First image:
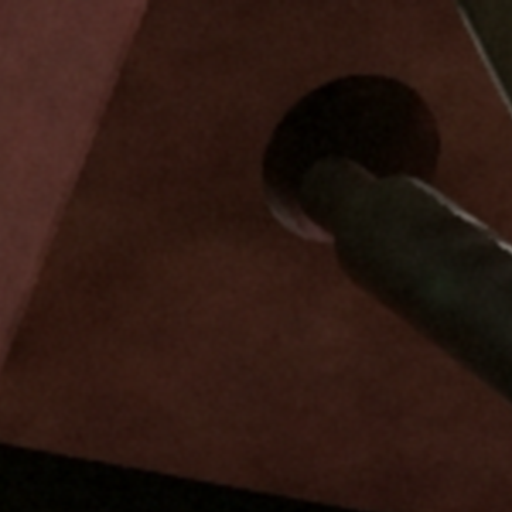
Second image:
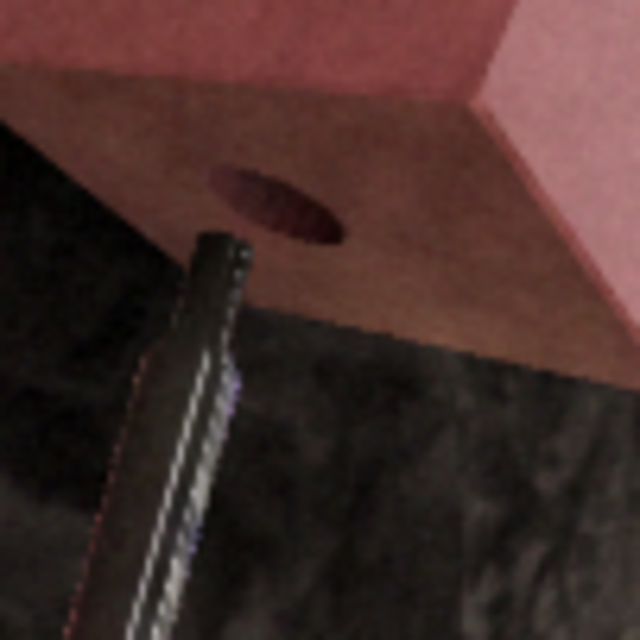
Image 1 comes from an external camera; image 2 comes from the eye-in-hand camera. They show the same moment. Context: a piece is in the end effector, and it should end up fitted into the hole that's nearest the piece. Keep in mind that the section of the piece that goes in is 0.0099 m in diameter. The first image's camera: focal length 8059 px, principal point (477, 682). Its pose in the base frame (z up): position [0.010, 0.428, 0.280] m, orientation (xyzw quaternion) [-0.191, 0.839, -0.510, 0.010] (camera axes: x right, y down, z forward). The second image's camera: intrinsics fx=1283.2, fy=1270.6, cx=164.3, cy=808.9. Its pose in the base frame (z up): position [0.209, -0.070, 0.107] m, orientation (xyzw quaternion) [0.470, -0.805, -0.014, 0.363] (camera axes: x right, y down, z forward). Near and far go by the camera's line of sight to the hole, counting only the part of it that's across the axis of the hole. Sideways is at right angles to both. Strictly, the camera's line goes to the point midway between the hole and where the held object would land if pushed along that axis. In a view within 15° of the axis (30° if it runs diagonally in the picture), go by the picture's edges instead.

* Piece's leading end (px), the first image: (332, 191)
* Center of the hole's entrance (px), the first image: (351, 159)
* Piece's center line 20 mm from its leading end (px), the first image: (424, 259)
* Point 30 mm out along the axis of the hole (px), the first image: (477, 331)
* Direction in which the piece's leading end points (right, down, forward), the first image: [-0.38, -0.32, 0.87]
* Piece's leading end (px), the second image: (225, 245)
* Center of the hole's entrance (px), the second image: (274, 206)
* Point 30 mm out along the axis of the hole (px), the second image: (158, 486)
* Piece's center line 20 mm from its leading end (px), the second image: (172, 437)
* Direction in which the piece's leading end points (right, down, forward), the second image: [0.26, -0.96, 0.01]
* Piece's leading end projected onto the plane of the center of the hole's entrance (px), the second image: (249, 186)
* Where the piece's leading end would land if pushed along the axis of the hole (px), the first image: (308, 157)
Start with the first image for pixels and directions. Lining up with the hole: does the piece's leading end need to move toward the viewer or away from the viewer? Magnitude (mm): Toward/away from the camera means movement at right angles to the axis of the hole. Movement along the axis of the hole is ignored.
Away, 2.6 mm
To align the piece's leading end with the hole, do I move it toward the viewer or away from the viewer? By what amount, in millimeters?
Away, 2.6 mm
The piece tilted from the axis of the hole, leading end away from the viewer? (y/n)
Yes
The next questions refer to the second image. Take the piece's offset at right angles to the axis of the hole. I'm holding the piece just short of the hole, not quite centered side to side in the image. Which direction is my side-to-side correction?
Rightward.
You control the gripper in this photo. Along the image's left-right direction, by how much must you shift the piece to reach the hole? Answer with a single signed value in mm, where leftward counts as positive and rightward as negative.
-3.0 mm
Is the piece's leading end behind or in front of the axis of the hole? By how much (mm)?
In front, 2.3 mm
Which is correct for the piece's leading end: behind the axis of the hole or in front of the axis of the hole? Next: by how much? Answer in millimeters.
In front, 2.3 mm
